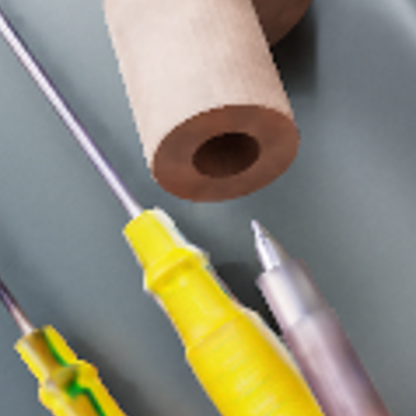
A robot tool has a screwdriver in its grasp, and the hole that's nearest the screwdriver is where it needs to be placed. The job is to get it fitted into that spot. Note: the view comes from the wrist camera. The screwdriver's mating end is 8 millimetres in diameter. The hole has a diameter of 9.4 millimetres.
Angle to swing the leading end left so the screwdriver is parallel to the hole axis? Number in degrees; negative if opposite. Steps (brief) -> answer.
Leading end at [254, 221]
20 mm back along its center line: [321, 346]
If it were straight, that would be at [294, 342]
The difference has a component of 24.2 px right
At about 7.53 px/mm, that's 24.2 / 7.53 = 3.2 mm
Its rear end leans asin(3.2 / 20) = 9° that way, so its leading end points left
Final answer: -9
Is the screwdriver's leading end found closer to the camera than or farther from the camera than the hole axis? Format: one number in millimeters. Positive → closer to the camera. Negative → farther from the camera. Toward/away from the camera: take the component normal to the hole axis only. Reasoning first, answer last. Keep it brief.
Leading end at [254, 221], hole at [227, 155]
Gap along the axis ≈ 7.7 mm
Pushed straight in, it lands at [239, 178]
Its miss has a component of 25.5 px farther from the camera
Scale that way ≈ 4.4 px/mm
Offset = 25.5 / 4.4 = 5.8 mm
Final answer: -5.8
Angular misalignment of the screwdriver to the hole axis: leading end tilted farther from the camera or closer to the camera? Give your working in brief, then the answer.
If it were straight, the screwdriver would be seen about 56° from end-on
It's seen about 72° from end-on
Its rear end leans 72 - 56 = 16° farther from the camera, so its leading end points closer to the camera
Final answer: closer
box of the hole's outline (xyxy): [192, 132, 261, 177]
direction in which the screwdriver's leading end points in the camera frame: [-0.48, -0.87, 0.14]
